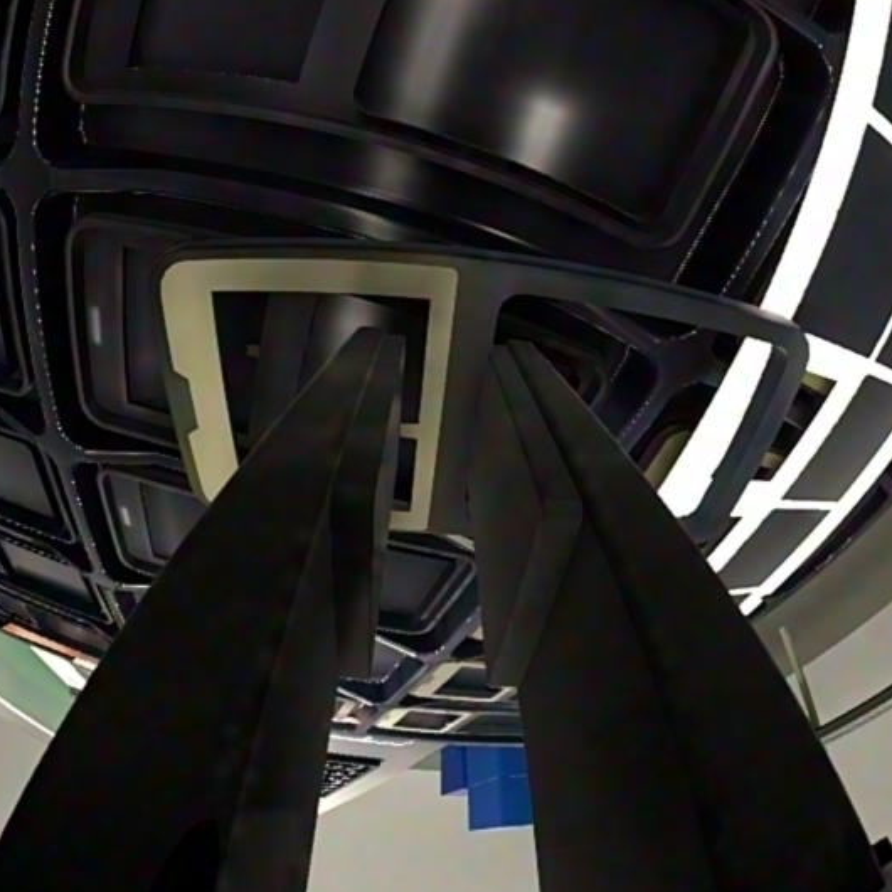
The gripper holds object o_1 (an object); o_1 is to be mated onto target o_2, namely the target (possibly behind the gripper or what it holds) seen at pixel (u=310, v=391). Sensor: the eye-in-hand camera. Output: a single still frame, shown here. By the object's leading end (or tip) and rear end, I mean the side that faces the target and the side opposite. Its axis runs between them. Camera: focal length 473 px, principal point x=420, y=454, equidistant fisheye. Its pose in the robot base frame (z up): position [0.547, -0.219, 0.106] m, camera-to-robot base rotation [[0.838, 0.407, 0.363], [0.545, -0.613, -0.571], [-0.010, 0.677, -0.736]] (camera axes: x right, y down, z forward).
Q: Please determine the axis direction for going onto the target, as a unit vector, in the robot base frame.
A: [0.00, 0.00, -1.00]

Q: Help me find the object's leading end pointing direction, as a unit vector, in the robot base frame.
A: [0.07, -0.06, -1.00]

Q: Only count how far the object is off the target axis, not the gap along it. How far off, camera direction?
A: 8 mm too close to the camera.

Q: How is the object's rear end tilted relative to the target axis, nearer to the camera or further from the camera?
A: Nearer

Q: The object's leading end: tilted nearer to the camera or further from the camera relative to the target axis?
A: Further

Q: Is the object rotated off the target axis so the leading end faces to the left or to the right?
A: Right

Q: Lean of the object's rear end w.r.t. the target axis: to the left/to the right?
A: Left

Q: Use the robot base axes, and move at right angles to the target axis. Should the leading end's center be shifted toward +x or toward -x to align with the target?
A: -x

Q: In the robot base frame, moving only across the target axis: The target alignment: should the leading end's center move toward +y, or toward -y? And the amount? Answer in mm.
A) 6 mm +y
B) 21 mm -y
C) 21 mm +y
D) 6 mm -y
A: B

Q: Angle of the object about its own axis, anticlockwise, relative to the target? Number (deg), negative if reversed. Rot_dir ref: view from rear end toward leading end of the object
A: +15

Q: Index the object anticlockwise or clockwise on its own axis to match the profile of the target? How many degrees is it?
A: 15° clockwise

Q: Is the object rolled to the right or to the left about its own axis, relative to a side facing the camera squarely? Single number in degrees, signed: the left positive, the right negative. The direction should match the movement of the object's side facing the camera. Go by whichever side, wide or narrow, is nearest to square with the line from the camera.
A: -18

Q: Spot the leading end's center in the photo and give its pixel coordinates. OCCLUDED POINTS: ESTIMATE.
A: x=493, y=407

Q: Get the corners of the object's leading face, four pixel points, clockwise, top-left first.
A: x=157, y=242, x=805, y=322, x=704, y=529, x=205, y=493

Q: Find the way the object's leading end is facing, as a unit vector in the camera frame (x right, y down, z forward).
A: [0.03, -0.61, 0.79]

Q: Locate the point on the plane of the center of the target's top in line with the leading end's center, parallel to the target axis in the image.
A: x=486, y=369
